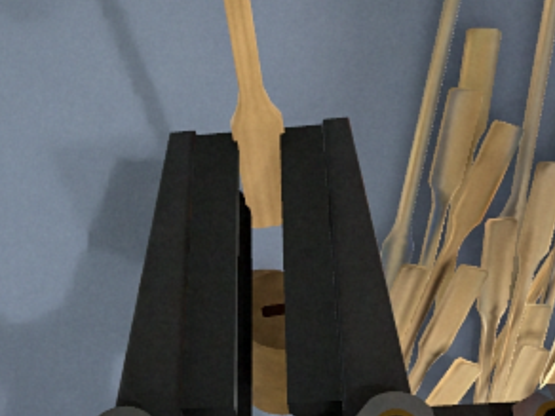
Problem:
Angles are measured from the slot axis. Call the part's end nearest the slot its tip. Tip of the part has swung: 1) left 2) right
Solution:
2

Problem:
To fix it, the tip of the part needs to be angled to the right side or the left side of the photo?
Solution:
It needs to be angled to the left side.

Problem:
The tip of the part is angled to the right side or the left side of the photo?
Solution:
It is angled to the right side.

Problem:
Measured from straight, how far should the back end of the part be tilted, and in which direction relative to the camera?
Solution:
4°, away from the camera

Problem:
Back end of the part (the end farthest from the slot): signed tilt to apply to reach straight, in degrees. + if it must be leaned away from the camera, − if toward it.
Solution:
4°

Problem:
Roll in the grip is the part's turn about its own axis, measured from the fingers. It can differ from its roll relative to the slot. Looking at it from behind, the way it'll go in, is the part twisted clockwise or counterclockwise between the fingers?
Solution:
counterclockwise

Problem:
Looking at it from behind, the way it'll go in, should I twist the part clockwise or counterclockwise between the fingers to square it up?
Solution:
clockwise

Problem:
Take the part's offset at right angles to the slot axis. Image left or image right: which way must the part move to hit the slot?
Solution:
Image right

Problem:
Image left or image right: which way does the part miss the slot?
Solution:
Image left
